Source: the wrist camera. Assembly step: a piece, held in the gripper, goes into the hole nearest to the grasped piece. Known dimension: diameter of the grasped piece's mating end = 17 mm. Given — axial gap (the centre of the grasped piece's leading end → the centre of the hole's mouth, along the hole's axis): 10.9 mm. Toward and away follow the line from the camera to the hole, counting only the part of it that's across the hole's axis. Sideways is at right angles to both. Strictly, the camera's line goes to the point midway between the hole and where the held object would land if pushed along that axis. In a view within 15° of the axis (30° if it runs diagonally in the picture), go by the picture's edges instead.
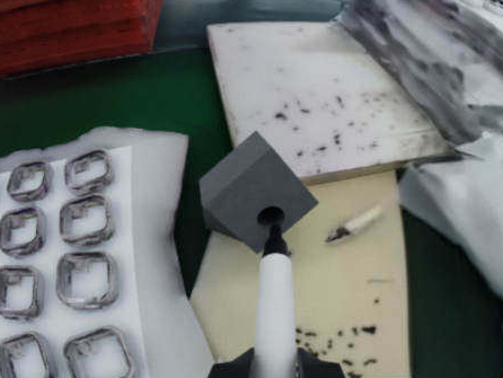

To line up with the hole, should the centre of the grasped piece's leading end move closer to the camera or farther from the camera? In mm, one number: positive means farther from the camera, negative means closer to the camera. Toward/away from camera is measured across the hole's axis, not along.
1.8

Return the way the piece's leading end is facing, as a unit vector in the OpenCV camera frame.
[0.05, -0.43, 0.90]

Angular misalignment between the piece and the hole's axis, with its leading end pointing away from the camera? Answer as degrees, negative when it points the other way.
-2

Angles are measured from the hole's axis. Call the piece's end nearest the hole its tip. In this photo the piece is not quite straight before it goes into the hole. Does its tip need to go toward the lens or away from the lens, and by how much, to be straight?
Away from the lens, 2°

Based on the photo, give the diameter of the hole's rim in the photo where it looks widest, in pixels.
29

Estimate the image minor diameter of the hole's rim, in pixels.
24

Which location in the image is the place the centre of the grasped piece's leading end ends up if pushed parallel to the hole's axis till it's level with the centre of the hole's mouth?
(270, 216)

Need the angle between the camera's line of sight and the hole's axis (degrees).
34

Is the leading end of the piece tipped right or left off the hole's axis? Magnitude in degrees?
18° right

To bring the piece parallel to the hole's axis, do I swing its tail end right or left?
Right

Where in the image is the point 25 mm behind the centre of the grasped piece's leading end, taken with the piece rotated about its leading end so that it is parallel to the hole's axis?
(288, 247)

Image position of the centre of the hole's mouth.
(271, 218)

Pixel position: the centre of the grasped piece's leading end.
(275, 224)
